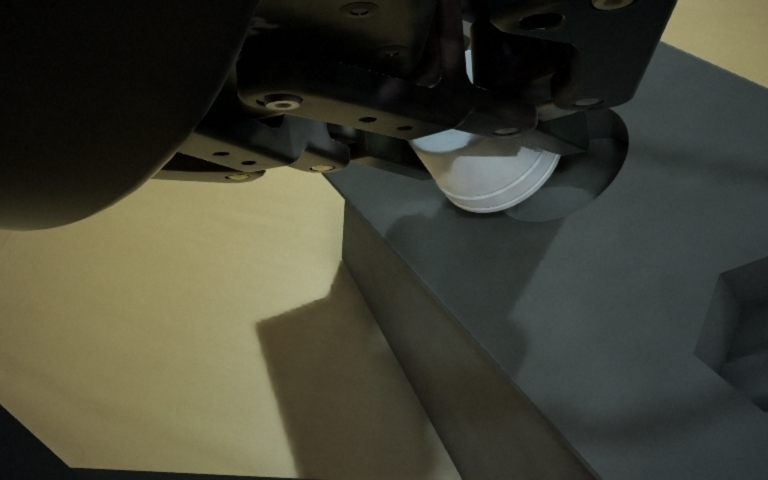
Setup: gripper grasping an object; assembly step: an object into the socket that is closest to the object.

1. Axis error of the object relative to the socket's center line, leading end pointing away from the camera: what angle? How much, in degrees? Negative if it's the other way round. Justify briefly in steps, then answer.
If it were straight, the object would be seen about 51° from end-on
It's seen about 44° from end-on
Its tail end leans 51 - 44 = 7° closer to the camera, so its leading end points farther from the camera
So: 7

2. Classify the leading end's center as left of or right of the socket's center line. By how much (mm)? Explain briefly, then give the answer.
Leading end at [500, 155], socket at [557, 161]
Gap along the axis ≈ 9.9 mm
Pushed straight in, it lands at [519, 179]
Its miss has a component of 41.9 px left
Scale that way ≈ 4.1 px/mm
Offset = 41.9 / 4.1 = 10.2 mm
So: 10.2 mm left
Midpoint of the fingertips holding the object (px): [500, 125]
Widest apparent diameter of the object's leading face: 136 px
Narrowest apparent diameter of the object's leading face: 97 px
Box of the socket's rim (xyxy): [492, 103, 628, 221]
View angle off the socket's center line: 48°
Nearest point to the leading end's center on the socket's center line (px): [539, 135]
